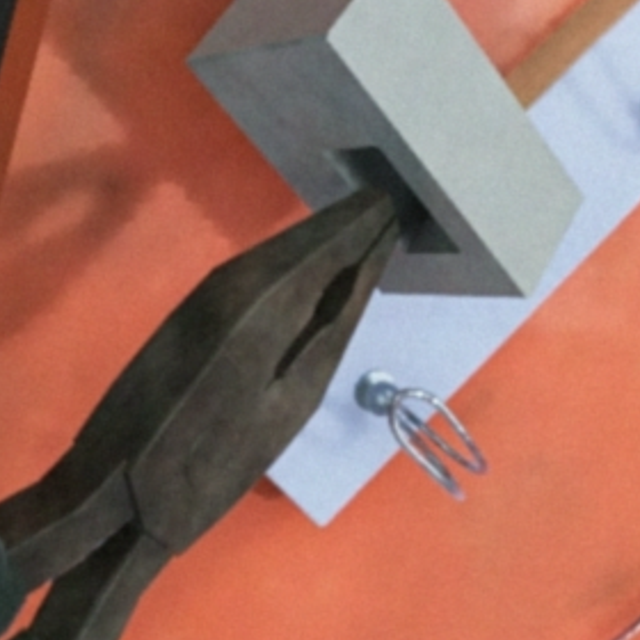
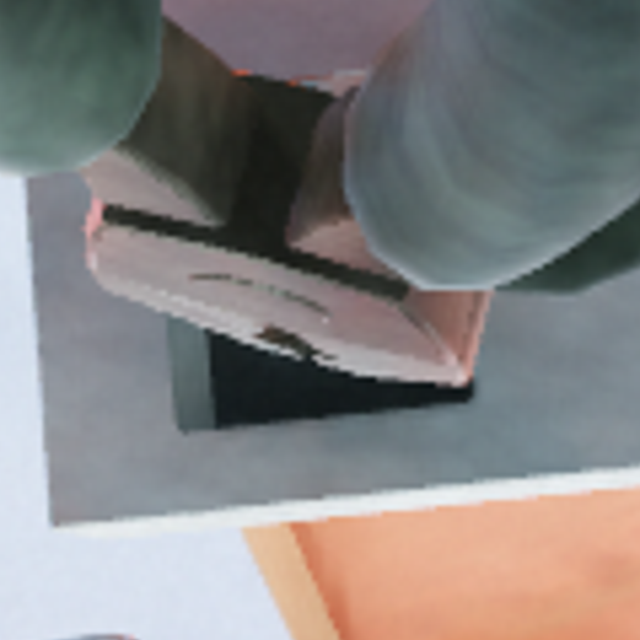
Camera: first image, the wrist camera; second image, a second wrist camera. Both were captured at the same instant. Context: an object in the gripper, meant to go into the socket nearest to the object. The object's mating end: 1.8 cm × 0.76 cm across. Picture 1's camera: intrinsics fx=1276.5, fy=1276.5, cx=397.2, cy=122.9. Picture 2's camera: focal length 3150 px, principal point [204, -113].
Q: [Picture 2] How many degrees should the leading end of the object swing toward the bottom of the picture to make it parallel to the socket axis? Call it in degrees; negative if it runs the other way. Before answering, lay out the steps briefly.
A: Leading end at [319, 332]
50 mm back along its center line: [281, 191]
If it were straight, that would be at [181, 251]
The difference has a component of 58.5 px toward the top of the picture
At about 17.16 px/mm, that's 58.5 / 17.16 = 3.4 mm
Its back end leans asin(3.4 / 50) = 4° that way, so its leading end points toward the bottom of the picture
=> -4
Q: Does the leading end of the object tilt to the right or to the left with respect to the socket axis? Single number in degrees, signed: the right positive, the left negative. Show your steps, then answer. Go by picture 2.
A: Leading end at [319, 332]
50 mm back along its center line: [281, 191]
If it were straight, that would be at [181, 251]
The difference has a component of 98.7 px to the right
At about 16.91 px/mm, that's 98.7 / 16.91 = 5.8 mm
Its back end leans asin(5.8 / 50) = 7° that way, so its leading end points to the left
=> -7
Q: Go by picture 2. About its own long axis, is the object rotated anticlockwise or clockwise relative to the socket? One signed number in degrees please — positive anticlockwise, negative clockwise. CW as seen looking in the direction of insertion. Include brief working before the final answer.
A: Across its leading end, its midline runs from [260, 316] to [378, 348]
Matched to the socket, that would run from [258, 338] to [380, 326]
So it's rolled about 21° clockwise
=> -21
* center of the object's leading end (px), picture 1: [385, 208]
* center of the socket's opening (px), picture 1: [392, 202]
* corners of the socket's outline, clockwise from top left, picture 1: [320, 150], [377, 145], [463, 253], [405, 253]
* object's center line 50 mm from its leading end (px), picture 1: [148, 474]
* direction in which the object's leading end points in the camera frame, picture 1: [0.57, -0.62, 0.54]
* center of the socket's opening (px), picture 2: [317, 336]
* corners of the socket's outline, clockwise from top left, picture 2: [161, 272], [459, 237], [477, 401], [175, 434]
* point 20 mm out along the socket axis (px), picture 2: [269, 308]
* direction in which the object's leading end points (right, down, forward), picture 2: [0.08, 0.30, 0.95]
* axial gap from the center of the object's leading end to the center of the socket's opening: 1.5 mm
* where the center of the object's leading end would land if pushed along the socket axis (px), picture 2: [322, 334]
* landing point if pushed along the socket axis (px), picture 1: [390, 200]
